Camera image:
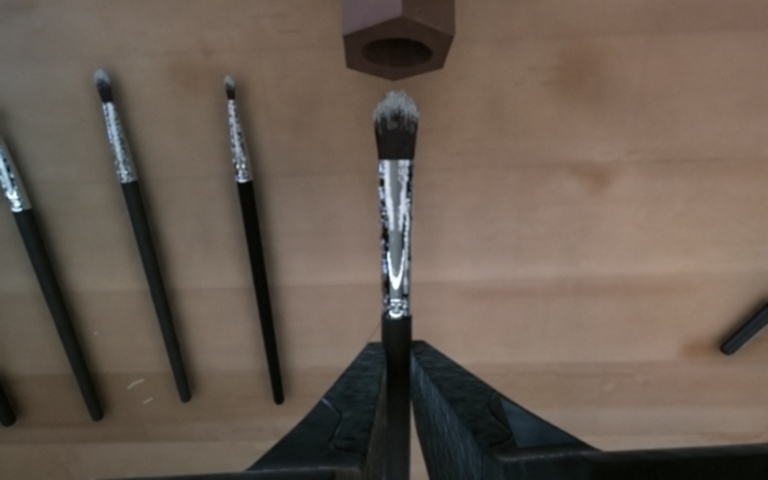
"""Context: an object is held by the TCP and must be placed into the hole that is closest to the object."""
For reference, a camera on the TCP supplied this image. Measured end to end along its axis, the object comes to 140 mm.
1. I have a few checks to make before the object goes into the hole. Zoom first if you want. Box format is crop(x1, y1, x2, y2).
crop(310, 0, 560, 250)
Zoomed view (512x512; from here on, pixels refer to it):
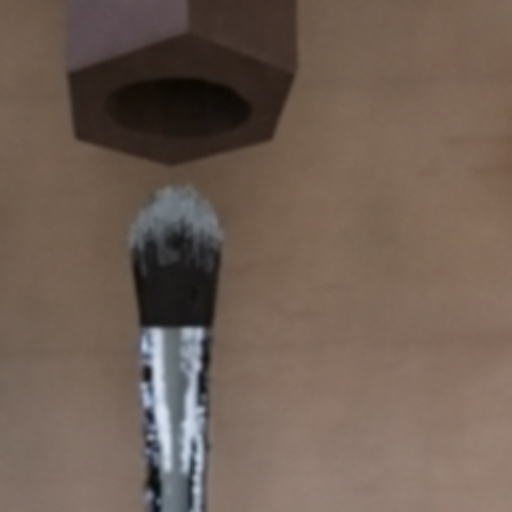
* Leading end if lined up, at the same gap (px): (179, 183)
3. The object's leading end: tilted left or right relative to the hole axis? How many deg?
Right, 1°
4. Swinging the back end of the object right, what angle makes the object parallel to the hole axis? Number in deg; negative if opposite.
1
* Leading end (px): (174, 183)
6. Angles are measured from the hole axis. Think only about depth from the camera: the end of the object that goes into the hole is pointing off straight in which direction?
Toward the camera
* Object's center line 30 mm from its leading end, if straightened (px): (179, 460)
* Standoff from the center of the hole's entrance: 8 mm
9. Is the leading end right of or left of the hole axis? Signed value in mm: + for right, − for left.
0
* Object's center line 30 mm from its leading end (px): (175, 457)
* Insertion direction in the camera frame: [-0.01, -1.00, 0.07]
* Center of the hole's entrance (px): (177, 109)
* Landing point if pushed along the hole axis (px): (173, 109)
